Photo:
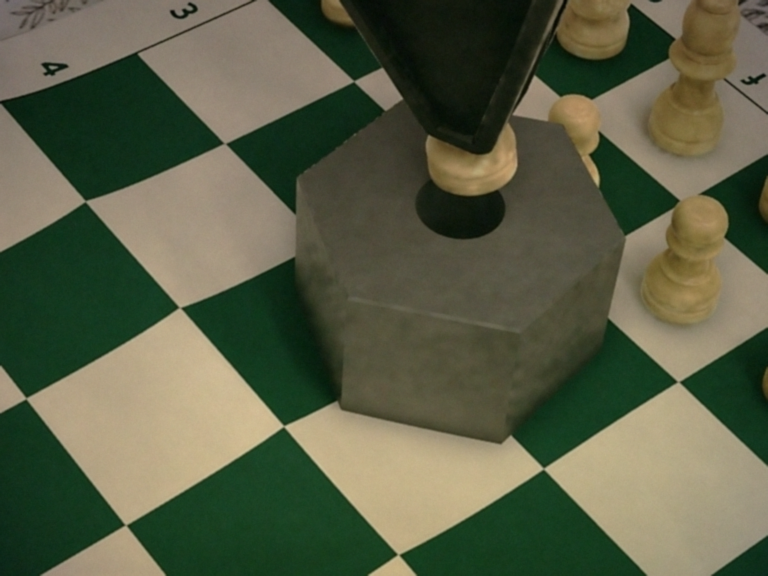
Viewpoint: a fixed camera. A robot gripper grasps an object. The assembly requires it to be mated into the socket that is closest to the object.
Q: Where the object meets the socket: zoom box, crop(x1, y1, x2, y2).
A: crop(370, 100, 580, 310)
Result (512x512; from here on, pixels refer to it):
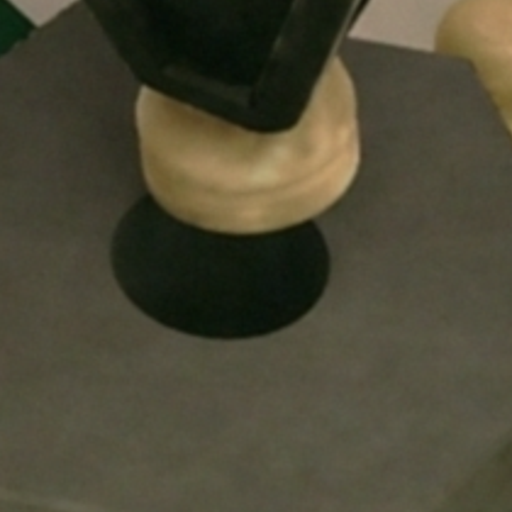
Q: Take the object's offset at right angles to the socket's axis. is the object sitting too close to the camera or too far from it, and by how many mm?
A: too close to the camera, 0.8 mm
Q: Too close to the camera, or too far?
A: Too close.
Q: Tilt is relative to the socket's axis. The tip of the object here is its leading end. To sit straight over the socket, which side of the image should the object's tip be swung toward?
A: Left
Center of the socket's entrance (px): (220, 257)
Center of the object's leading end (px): (251, 161)
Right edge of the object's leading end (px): (358, 161)
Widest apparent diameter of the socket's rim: 222 px
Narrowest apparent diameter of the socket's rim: 160 px
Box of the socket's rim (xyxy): [110, 178, 330, 339]
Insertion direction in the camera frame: [-0.05, 0.65, 0.76]
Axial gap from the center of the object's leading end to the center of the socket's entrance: 12.1 mm
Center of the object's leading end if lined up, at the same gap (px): (232, 152)
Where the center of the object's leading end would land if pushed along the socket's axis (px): (237, 267)
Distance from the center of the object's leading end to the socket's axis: 1.7 mm
